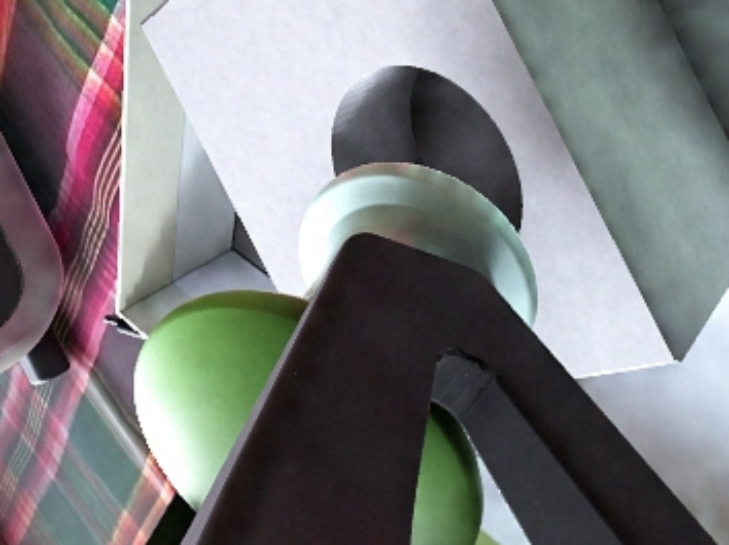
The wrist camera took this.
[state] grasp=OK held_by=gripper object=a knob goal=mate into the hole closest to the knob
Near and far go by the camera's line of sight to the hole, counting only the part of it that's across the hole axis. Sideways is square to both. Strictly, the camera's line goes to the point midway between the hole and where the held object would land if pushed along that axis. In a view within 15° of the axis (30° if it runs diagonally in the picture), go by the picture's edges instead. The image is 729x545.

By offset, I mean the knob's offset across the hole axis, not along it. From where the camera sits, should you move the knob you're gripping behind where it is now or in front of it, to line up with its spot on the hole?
Behind

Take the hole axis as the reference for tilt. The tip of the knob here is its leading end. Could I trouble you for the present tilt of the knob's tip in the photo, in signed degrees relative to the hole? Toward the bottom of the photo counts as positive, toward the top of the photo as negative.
-12.7°

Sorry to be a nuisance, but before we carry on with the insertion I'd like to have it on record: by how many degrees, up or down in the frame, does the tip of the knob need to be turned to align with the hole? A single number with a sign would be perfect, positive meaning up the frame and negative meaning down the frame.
-12.7°

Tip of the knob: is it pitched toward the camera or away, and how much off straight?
Away, 8.0°

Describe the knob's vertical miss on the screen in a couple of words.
Too far down

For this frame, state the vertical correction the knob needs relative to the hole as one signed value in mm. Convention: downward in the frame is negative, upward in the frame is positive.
+9.7 mm

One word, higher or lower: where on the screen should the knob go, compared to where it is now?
higher
